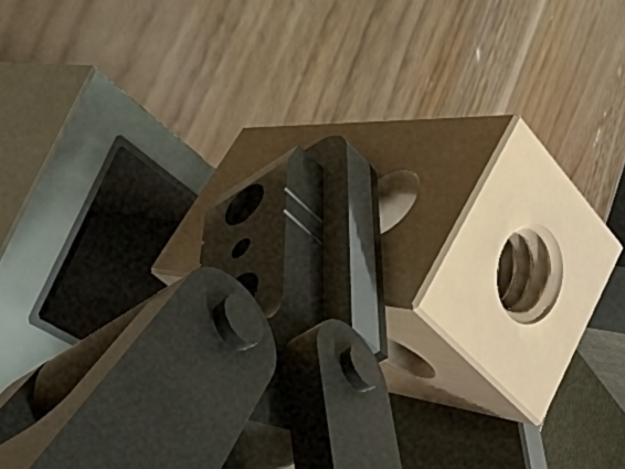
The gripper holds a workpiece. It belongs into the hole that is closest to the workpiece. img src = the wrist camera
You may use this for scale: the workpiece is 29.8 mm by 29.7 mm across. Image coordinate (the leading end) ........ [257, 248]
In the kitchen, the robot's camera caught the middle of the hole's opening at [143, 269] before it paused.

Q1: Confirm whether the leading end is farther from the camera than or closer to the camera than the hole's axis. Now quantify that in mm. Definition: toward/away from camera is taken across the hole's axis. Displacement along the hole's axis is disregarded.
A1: 12.9 mm farther
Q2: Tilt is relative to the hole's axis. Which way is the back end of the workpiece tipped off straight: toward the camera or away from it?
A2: The back end is tipped toward the camera.
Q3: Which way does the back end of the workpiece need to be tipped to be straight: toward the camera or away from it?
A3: The back end needs to be tipped away from the camera.
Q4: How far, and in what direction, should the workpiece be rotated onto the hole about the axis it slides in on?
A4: 7.7 degrees counterclockwise
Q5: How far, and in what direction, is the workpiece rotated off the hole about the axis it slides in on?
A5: 7.7 degrees clockwise
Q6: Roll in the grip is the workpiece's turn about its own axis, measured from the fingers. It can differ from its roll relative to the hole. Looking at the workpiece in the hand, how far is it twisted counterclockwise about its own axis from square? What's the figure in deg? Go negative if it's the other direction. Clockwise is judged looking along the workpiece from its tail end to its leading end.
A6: -1.3
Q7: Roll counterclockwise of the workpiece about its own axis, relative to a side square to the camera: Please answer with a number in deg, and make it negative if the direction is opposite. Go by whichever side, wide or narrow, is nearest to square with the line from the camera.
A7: -30.7
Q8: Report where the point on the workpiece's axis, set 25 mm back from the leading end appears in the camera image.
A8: [350, 257]
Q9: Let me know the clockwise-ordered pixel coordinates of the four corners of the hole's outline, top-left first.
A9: [120, 144], [231, 230], [164, 384], [36, 317]
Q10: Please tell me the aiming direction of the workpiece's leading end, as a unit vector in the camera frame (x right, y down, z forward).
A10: [-0.70, -0.07, 0.71]
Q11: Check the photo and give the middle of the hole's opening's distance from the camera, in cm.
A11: 18.2 cm
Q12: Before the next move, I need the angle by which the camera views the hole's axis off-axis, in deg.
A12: 43.2
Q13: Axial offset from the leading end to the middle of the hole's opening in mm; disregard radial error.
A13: 12.5 mm
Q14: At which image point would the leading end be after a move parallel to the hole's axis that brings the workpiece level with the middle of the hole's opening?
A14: [204, 239]
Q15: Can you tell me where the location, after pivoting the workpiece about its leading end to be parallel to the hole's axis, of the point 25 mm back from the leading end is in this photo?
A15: [375, 266]
